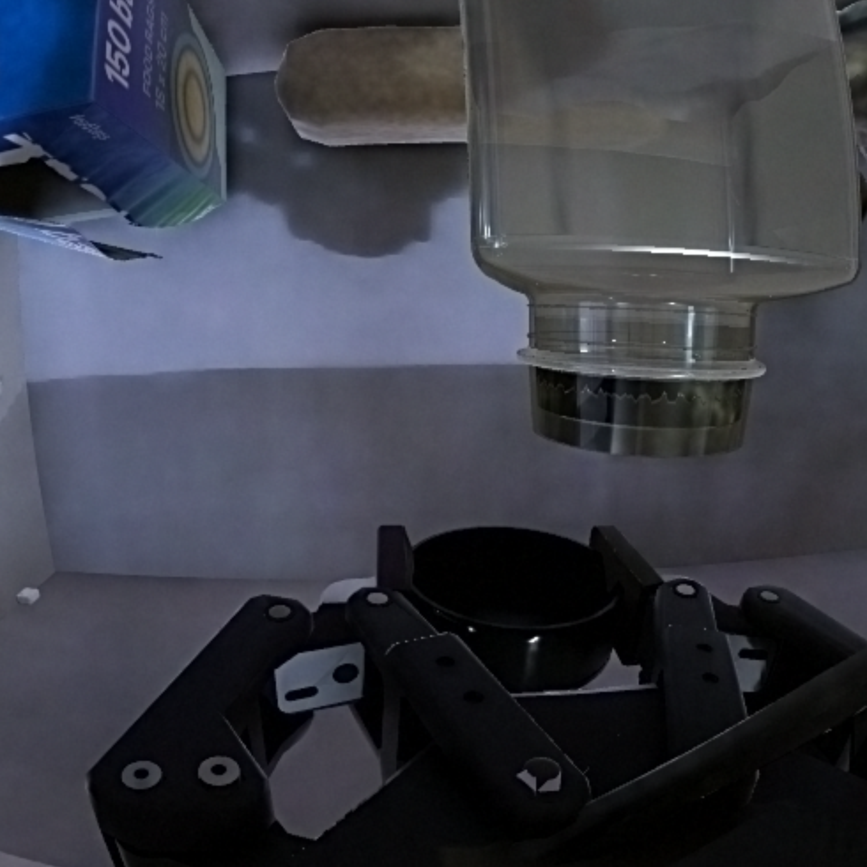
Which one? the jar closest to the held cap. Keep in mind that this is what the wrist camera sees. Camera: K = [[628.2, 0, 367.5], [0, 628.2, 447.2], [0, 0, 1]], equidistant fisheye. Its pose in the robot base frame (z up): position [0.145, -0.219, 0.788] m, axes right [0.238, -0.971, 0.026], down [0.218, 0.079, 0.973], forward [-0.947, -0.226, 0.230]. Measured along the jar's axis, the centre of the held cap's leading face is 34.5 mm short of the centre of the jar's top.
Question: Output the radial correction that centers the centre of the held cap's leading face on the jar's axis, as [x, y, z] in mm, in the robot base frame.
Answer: [12.7, -23.9, 0.0]

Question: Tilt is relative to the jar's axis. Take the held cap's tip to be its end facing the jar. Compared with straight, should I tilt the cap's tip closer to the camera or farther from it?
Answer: Farther from the camera.

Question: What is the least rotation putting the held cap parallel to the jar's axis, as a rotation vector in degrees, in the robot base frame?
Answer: [2, 3, 0]

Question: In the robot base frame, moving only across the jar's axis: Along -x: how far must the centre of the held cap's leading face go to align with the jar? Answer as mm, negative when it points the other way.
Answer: -12.7

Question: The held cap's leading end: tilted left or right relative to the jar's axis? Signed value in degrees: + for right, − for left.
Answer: 3

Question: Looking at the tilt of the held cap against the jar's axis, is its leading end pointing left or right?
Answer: Right

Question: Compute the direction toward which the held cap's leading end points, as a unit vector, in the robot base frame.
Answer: [0.06, -0.03, -1.00]

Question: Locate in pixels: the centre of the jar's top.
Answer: (637, 431)

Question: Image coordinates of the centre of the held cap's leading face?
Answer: (513, 569)

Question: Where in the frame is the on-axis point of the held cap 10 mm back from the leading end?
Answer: (509, 605)

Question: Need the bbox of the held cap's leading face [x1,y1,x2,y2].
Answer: [400, 525, 625, 630]

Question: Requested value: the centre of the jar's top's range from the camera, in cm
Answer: 14.4 cm

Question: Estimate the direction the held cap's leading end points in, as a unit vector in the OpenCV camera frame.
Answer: [0.02, -0.96, -0.28]

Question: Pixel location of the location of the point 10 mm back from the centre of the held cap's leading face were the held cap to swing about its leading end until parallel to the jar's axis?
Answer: (511, 606)

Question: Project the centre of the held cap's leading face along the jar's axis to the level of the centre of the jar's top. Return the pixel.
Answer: (519, 427)
